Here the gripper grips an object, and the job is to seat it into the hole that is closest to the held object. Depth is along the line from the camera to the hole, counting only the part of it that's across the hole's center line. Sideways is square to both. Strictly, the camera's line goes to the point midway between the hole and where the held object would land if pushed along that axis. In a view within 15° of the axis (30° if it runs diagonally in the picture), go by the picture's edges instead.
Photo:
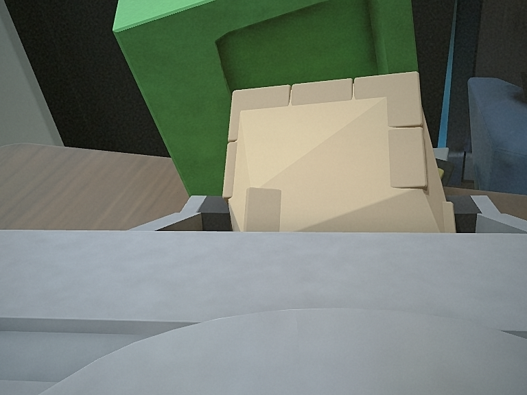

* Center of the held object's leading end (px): (334, 129)
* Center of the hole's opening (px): (310, 87)
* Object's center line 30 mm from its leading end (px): (333, 211)
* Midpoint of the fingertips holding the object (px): (334, 216)
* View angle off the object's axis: 58°
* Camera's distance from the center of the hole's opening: 21.2 cm
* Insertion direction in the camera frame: [-0.14, -0.60, 0.79]
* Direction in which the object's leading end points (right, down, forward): [0.06, -0.91, 0.42]
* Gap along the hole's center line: 29 mm
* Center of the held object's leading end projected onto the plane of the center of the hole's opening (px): (315, 90)
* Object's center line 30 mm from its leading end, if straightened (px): (358, 181)

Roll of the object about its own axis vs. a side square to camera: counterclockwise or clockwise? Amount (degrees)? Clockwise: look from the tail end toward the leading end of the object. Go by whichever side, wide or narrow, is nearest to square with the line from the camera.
Counterclockwise, 8°

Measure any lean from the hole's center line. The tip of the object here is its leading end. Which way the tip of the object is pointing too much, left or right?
It points too much to the right.

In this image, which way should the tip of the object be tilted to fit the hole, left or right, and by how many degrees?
Left, 21 degrees

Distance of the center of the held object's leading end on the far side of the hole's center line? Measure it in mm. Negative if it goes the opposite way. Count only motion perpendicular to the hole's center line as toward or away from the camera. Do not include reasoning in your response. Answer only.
2

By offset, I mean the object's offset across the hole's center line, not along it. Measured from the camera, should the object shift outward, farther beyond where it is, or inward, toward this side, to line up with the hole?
Inward

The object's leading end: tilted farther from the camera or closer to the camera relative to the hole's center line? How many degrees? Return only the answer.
Closer, 21°

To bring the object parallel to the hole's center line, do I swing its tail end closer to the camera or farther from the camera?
Closer
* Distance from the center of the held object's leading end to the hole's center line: 2 mm
